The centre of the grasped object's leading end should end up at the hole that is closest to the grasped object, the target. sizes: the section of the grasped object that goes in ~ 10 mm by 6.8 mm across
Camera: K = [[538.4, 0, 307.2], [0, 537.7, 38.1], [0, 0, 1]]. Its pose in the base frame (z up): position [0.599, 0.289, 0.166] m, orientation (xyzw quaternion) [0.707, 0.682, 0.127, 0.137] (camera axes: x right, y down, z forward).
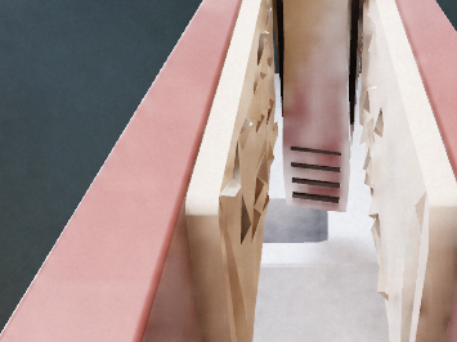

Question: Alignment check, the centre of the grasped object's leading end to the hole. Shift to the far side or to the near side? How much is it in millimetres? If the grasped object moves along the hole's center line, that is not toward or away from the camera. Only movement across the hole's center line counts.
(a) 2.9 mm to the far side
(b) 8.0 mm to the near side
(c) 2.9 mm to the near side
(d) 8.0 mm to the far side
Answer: d
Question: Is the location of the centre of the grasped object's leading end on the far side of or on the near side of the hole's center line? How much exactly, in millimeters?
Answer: 8.0 mm to the near side
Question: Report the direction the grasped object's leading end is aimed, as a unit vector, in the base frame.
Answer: [0.97, -0.03, -0.26]
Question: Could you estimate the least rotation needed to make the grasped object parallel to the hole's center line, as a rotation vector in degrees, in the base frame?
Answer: [0, -15, 0]
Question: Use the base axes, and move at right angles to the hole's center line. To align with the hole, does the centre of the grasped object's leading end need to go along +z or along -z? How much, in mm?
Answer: 7.8 mm -z
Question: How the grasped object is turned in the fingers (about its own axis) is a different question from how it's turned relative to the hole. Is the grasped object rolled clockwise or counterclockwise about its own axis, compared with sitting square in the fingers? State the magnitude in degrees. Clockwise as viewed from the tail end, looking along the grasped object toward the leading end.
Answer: 9 degrees clockwise
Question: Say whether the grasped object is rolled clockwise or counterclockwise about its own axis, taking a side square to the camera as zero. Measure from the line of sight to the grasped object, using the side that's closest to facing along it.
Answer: Clockwise
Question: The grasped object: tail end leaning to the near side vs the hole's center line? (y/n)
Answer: Yes
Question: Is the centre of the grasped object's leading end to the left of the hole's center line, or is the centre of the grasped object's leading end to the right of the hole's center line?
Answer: Right
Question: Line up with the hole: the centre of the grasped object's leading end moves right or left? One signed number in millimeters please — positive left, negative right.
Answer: 5.6
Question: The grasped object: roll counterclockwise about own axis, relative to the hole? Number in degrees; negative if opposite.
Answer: -8
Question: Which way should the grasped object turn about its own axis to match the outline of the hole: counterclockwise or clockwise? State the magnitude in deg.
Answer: 8 degrees counterclockwise
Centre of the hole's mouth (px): [286, 219]
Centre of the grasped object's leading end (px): [318, 197]
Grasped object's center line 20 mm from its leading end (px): [318, 108]
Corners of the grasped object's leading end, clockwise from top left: [293, 179], [349, 186], [346, 217], [286, 209]
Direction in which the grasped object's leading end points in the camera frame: [0.01, 0.80, 0.60]
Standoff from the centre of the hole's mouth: 10.9 mm
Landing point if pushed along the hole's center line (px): [319, 250]
